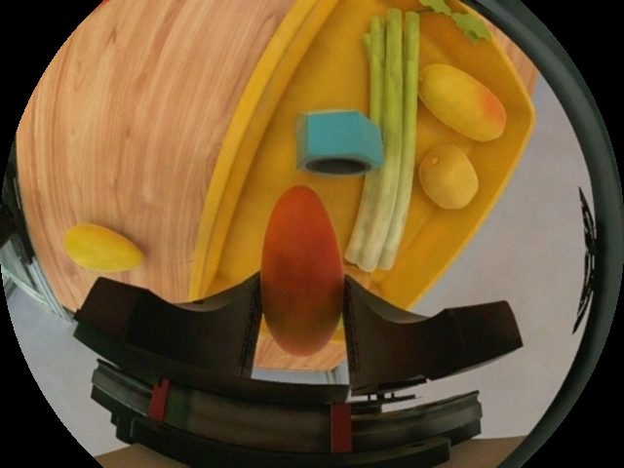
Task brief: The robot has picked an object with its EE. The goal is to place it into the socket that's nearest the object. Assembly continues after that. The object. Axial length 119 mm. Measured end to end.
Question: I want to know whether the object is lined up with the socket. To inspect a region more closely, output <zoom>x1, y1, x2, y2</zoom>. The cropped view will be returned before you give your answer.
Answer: <zoom>160, 70, 450, 360</zoom>
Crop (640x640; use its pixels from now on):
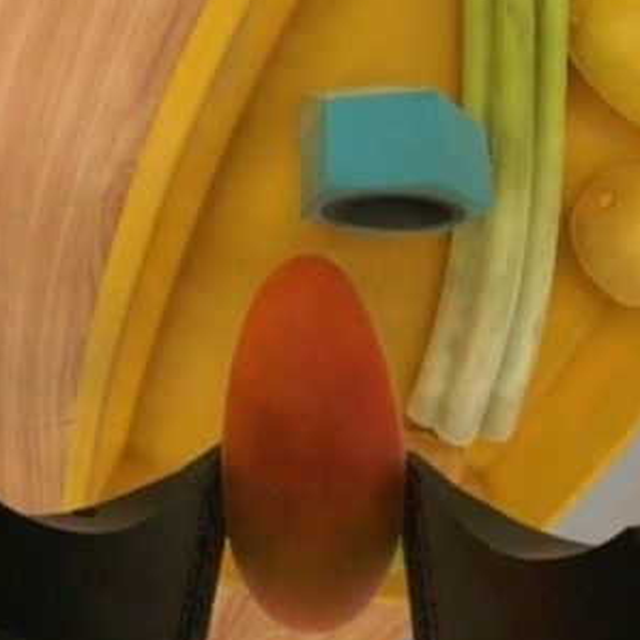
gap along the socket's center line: 0.0132 m
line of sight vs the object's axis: 81.5°
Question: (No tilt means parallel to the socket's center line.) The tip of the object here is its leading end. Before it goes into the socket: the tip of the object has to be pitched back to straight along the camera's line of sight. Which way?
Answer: Away from the lens
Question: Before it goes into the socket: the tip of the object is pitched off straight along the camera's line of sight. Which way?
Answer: Toward the lens
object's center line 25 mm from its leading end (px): (308, 341)
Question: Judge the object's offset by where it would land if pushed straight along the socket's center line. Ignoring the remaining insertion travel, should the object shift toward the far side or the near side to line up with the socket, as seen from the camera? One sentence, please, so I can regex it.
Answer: It should shift toward the far side.
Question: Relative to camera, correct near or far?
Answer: Far
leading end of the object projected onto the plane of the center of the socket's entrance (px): (308, 209)
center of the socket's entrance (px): (394, 213)
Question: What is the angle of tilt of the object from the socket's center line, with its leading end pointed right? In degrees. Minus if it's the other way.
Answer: -0.5
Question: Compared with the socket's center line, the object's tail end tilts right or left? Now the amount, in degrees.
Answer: right, 0.5°
